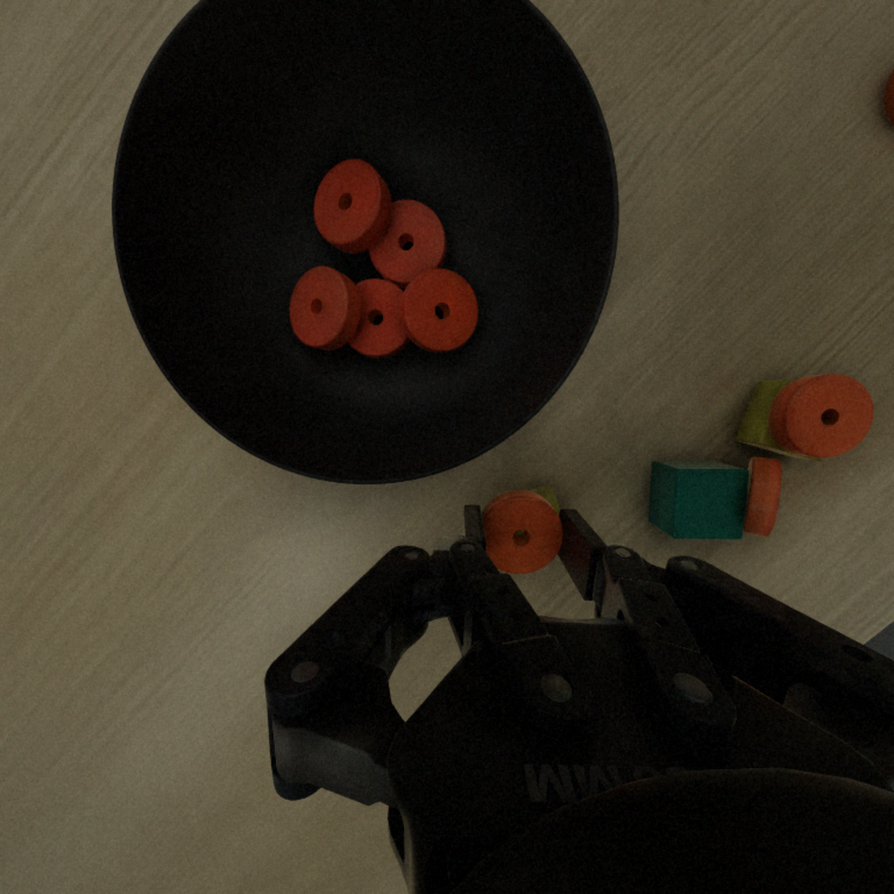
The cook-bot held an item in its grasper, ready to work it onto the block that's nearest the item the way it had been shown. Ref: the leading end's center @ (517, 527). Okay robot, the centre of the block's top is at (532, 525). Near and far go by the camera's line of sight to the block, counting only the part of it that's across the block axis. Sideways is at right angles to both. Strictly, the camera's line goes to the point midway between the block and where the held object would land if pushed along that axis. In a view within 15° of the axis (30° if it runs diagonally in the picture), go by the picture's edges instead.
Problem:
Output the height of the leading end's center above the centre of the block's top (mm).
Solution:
19.5 mm

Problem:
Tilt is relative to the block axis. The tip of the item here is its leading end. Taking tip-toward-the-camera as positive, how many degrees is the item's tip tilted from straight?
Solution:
7 degrees

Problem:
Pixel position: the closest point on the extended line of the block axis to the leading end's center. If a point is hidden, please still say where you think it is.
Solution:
(540, 539)

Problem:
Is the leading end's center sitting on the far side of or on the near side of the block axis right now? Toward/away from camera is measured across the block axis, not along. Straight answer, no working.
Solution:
Near side

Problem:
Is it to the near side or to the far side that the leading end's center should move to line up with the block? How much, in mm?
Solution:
Far side, 9.8 mm

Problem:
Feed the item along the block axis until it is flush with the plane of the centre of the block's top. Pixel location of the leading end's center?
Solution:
(511, 514)

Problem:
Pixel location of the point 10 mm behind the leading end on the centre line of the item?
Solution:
(521, 537)

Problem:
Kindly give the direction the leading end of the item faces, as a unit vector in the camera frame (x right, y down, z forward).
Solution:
[0.00, -0.23, 0.97]

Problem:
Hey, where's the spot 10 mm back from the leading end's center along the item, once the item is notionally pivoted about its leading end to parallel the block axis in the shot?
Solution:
(520, 534)
